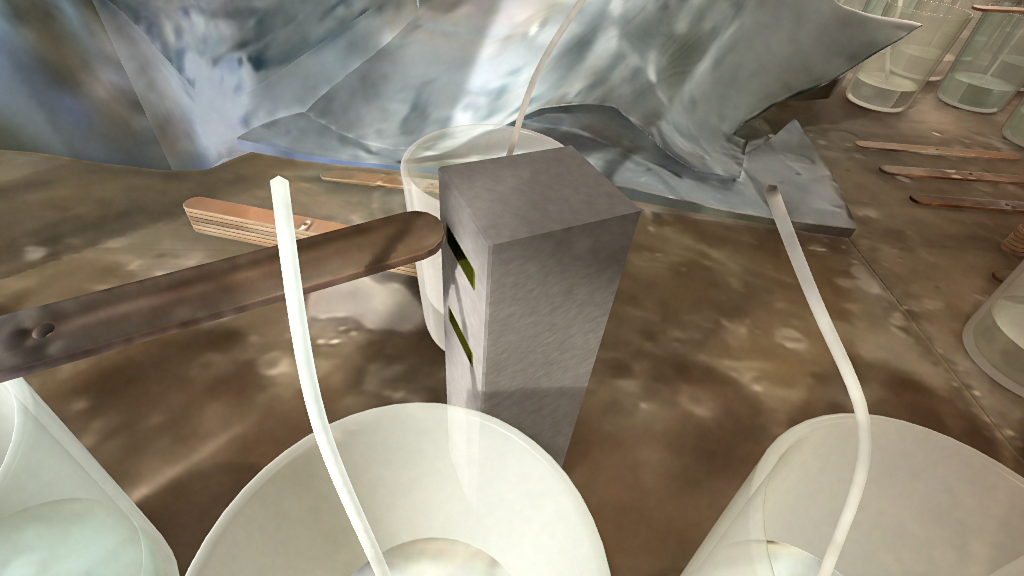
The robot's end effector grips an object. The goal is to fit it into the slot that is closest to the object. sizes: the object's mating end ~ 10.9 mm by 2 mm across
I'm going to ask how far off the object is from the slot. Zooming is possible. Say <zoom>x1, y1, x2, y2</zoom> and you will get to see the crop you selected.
<zoom>220, 60, 600, 440</zoom>
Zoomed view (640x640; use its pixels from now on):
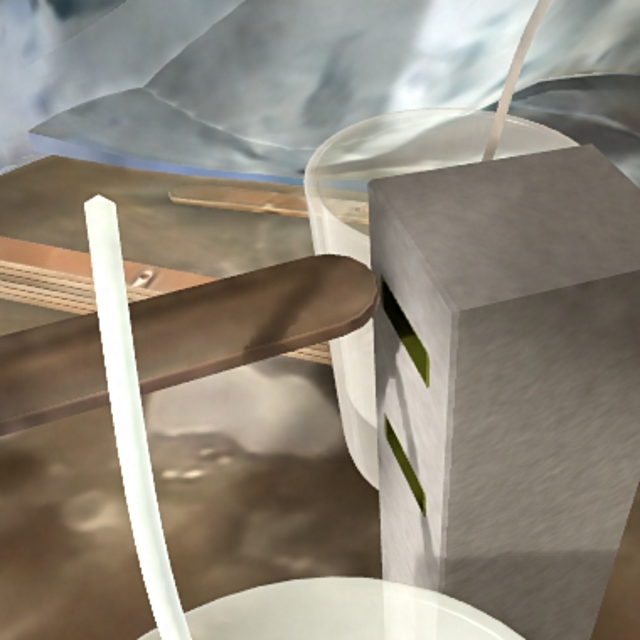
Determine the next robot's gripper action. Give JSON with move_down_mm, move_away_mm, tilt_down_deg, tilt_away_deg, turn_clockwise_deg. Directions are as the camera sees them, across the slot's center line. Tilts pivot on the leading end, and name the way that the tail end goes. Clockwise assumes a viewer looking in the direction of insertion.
{"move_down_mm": 5.5, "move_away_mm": -1.0, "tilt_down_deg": -3, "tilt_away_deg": -3, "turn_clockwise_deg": -7}
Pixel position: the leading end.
[376, 281]
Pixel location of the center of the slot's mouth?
[403, 329]
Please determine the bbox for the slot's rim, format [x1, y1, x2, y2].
[382, 277, 426, 384]
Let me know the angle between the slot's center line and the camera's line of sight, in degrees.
75
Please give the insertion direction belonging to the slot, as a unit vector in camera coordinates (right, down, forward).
[0.91, -0.24, 0.35]
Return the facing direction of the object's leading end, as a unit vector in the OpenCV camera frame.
[0.91, -0.30, 0.30]
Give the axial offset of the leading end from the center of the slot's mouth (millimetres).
1
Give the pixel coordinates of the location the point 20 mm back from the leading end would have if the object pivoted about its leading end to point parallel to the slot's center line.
[177, 322]
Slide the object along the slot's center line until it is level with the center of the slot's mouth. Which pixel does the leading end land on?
[389, 278]
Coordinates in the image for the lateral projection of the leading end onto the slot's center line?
[390, 332]
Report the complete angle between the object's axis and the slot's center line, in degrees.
4
